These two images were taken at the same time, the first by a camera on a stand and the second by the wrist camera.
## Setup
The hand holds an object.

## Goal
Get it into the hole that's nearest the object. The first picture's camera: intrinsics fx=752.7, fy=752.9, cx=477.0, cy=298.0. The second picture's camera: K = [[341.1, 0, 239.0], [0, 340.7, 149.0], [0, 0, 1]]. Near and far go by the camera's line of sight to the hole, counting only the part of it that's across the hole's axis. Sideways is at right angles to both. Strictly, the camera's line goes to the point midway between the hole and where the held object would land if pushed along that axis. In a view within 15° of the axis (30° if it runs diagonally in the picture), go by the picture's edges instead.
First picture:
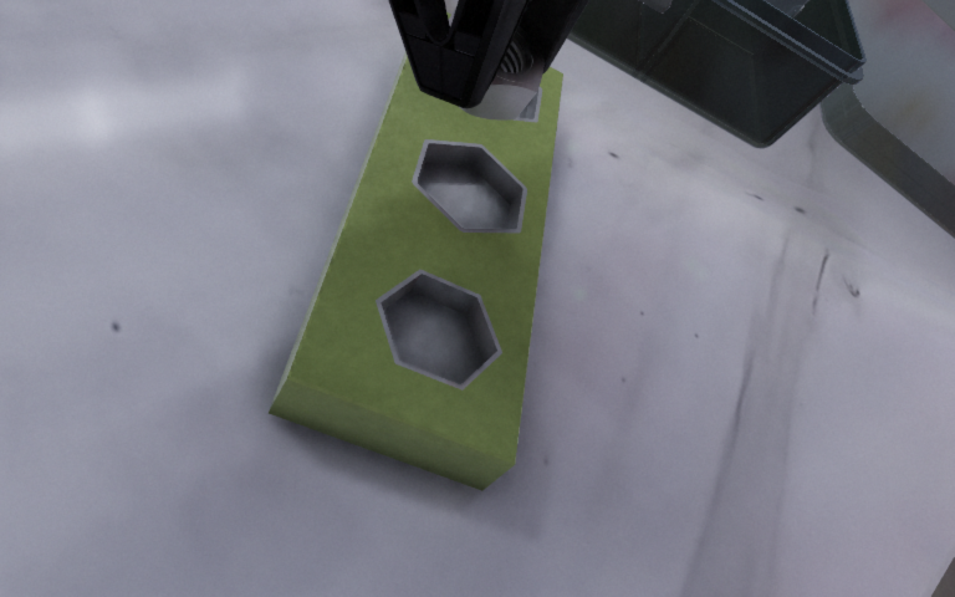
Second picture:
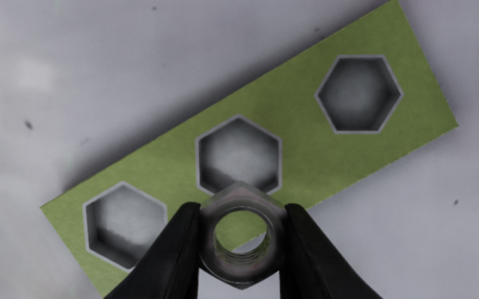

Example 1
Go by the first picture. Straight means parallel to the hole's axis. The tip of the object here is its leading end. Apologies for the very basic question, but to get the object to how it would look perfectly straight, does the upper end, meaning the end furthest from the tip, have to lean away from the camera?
Yes
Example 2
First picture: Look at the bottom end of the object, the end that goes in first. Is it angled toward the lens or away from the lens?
away
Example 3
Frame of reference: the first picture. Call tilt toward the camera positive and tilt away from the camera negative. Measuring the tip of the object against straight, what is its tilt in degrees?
-2.4°
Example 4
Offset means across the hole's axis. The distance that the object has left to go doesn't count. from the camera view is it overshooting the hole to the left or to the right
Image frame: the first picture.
to the left
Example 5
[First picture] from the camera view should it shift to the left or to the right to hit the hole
to the right
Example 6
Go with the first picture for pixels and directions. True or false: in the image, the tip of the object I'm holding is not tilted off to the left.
False
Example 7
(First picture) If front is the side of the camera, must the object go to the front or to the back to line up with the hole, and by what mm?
To the front, 4 mm.
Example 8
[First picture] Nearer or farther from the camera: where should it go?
nearer
